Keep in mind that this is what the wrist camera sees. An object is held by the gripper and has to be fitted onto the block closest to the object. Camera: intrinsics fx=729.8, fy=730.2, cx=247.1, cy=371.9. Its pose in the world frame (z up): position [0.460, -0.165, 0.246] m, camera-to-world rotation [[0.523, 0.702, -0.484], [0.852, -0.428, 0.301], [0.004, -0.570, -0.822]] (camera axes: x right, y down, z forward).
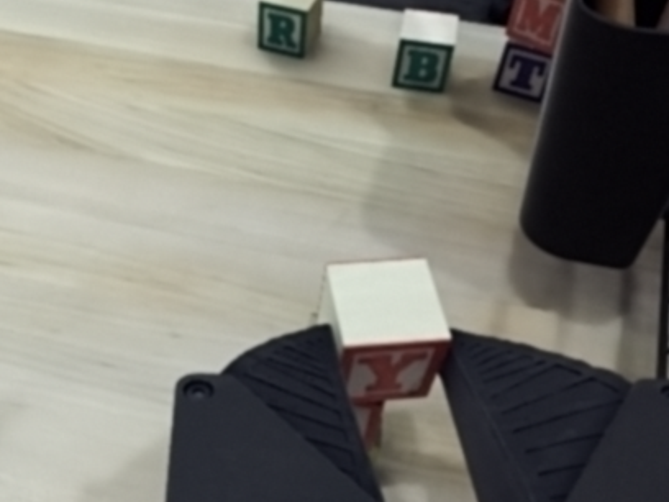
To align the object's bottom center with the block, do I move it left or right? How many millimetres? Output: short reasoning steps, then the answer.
Bottom at (369, 360), block at (346, 357)
Gap along the axis ≈ 4.2 mm
Pushed straight on, it lands at (367, 367)
Its miss has a component of 23.5 px right
Scale that way ≈ 3.21 px/mm
Offset = 23.5 / 3.21 = 7.3 mm
Final answer: left, 7.3 mm

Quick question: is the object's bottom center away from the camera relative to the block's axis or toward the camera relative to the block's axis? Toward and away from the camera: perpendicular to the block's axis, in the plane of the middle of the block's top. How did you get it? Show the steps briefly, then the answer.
Bottom at (369, 360), block at (346, 357)
Gap along the axis ≈ 4.2 mm
Pushed straight on, it lands at (367, 367)
Its miss has a component of 5.9 px toward the camera
Scale that way ≈ 2.56 px/mm
Offset = 5.9 / 2.56 = 2.3 mm
Final answer: toward

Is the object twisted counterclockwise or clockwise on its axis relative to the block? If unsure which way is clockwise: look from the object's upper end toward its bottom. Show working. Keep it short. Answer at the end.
Across its bottom, its midline runs from (323, 363) to (415, 356)
Matched to the block, that would run from (323, 349) to (416, 370)
So it's rolled about 21° counterclockwise
Final answer: counterclockwise

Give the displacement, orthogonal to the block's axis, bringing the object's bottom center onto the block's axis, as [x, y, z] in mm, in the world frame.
[-6.9, -3.4, 0.0]

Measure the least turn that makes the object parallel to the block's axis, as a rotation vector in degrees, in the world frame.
[0, -1, 0]

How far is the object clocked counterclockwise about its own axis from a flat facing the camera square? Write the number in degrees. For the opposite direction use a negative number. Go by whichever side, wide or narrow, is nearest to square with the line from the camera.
24

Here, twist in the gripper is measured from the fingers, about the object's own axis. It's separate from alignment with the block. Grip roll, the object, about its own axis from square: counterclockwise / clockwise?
counterclockwise

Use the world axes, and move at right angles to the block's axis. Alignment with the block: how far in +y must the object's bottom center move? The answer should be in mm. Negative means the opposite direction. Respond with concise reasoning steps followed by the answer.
Move right ≈ -7.3 mm, along [0.72, 0.69, 0.00]
Move away from the camera ≈ 2.3 mm, along [-0.69, 0.72, 0.00]
y: -7.3 × 0.69 + 2.3 × 0.72 = -3.4 mm
Final answer: -3.4
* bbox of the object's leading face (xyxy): [315, 318, 427, 405]
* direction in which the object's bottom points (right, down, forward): [-0.02, 0.56, 0.83]
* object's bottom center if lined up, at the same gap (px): (347, 349)
